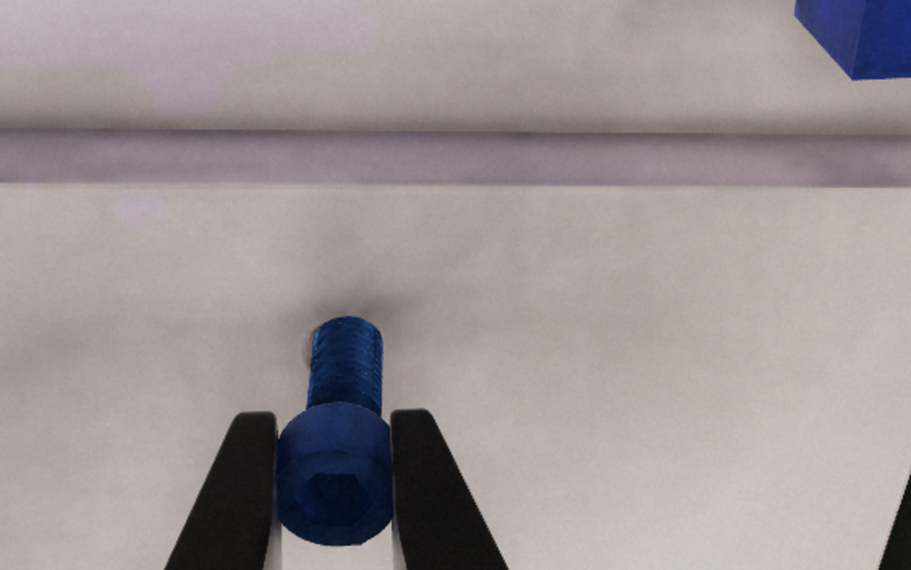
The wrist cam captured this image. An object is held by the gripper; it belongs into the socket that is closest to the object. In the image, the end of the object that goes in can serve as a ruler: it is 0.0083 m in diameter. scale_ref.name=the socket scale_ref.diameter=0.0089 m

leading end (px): x=348, y=343
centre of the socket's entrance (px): x=342, y=351
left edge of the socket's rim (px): x=305, y=353
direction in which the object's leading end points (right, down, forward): [0.04, -0.51, 0.86]
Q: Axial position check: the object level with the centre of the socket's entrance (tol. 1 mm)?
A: no
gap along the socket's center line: 4.4 mm
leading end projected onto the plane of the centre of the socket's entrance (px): x=346, y=321
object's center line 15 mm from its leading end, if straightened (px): x=353, y=424
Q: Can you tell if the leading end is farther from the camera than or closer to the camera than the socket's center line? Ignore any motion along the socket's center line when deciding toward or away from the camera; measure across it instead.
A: closer
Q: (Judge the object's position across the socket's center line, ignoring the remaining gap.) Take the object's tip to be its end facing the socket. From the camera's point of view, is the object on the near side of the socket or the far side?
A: The near side.
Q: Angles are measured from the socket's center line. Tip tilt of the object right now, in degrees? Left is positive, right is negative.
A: -5°
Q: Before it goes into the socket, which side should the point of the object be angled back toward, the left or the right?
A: It should be angled back toward the left.
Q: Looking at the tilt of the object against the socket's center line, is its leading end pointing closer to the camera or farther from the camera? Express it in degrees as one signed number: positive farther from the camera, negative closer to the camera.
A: +2
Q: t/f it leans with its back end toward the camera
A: true
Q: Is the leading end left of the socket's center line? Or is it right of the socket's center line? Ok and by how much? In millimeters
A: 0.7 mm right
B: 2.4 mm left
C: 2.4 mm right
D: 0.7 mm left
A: A
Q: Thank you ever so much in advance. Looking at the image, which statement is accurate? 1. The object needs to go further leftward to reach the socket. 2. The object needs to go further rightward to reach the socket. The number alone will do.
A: 1
